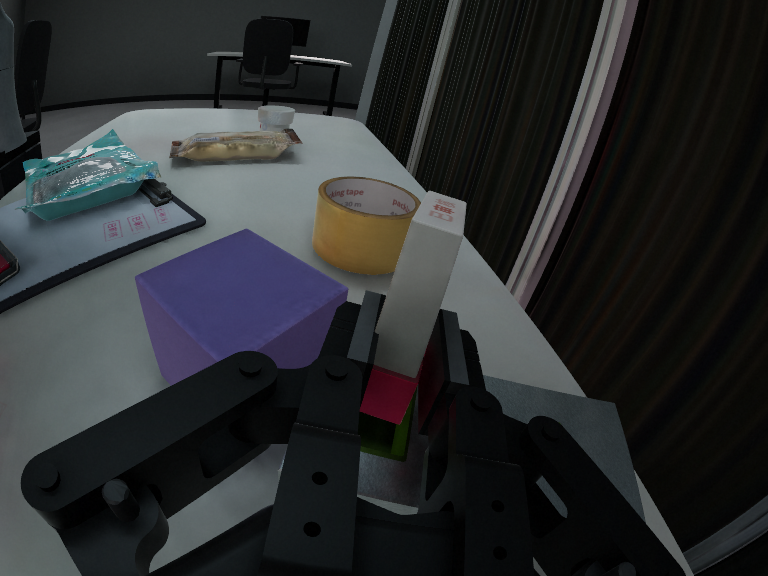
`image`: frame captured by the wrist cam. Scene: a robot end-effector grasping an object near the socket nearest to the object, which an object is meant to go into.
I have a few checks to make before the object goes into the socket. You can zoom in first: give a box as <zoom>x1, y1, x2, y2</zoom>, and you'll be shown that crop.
<zoom>140, 70, 520, 450</zoom>
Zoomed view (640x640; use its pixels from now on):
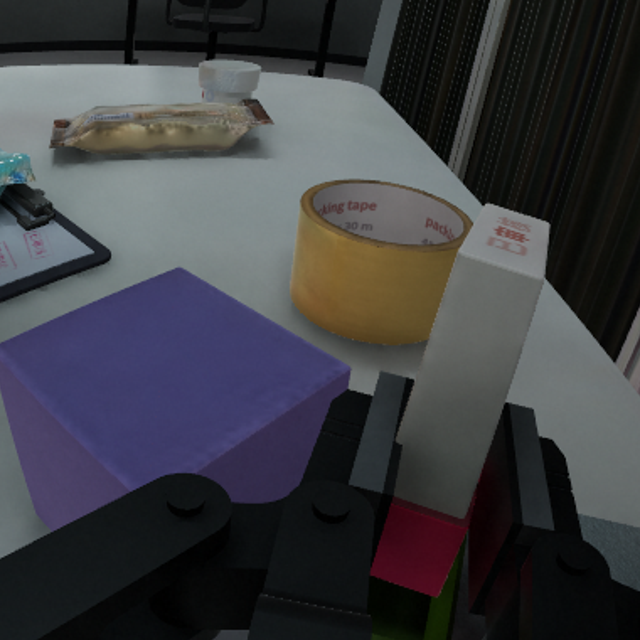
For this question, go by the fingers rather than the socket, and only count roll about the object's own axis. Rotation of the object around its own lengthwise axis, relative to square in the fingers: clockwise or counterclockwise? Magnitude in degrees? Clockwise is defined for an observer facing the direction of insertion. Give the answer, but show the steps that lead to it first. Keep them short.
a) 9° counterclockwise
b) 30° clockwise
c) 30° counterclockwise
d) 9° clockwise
Across its leading end, its midline runs from [376, 506] to [456, 533]
Square in the fingers, that would run from [375, 510] to [456, 529]
So it's rolled about 9° clockwise
Answer: d
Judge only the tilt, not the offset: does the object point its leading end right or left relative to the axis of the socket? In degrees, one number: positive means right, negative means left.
-1
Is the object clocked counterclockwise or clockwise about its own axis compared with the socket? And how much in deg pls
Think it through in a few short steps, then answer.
Across its leading end, its midline runs from [376, 506] to [456, 533]
Matched to the socket, that would run from [376, 508] to [456, 531]
So it's rolled about 5° clockwise
Answer: 5° clockwise
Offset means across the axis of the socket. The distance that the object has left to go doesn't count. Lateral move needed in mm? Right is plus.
1.8 mm
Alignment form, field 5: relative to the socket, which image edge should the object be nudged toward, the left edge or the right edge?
Right edge
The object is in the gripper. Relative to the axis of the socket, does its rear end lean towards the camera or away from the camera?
away
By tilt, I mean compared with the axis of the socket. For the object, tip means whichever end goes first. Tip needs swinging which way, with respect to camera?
Away from the camera.
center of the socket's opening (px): [410, 563]
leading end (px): [416, 520]
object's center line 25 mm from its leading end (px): [448, 426]
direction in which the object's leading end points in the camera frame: [-0.23, 0.83, 0.50]
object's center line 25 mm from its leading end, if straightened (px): [444, 432]
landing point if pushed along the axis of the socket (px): [402, 561]
